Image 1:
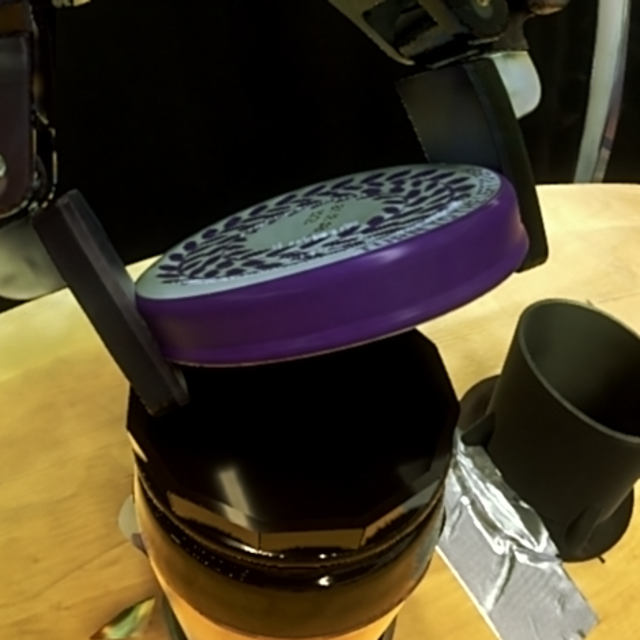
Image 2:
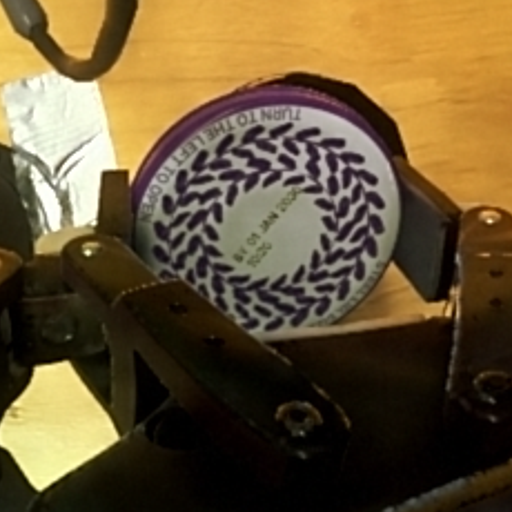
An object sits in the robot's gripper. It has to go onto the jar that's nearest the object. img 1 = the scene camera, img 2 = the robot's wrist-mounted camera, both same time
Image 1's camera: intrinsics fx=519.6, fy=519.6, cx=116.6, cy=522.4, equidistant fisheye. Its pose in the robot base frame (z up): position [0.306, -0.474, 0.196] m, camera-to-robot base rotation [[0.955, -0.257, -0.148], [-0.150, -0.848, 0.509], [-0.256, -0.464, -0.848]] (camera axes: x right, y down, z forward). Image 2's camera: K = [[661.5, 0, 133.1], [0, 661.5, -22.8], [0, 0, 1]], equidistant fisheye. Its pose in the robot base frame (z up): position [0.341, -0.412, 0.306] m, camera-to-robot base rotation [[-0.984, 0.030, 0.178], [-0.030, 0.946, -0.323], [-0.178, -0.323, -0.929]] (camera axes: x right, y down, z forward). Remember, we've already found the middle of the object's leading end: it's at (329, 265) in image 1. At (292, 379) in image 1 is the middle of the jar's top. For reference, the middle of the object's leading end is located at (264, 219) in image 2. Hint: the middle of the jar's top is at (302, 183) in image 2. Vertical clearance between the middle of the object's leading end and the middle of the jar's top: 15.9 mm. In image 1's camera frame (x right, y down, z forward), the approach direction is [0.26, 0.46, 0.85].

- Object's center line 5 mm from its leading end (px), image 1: (319, 237)
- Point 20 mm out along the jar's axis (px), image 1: (291, 286)
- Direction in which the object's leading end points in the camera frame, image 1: [0.47, 0.70, 0.53]
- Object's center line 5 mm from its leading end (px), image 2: (268, 227)
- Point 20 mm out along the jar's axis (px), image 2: (309, 181)
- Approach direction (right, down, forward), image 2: [0.18, 0.32, 0.93]
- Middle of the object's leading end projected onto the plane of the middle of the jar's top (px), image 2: (263, 217)
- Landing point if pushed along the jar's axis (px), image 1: (326, 335)

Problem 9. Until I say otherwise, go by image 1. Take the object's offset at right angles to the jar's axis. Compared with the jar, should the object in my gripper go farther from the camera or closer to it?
It should go closer to the camera.

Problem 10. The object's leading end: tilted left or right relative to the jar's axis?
Right

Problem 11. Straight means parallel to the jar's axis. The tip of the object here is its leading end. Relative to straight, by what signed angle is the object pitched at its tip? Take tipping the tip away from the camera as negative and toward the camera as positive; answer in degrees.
+17.5°

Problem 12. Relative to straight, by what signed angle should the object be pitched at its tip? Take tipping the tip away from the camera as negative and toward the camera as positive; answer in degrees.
-17.5°
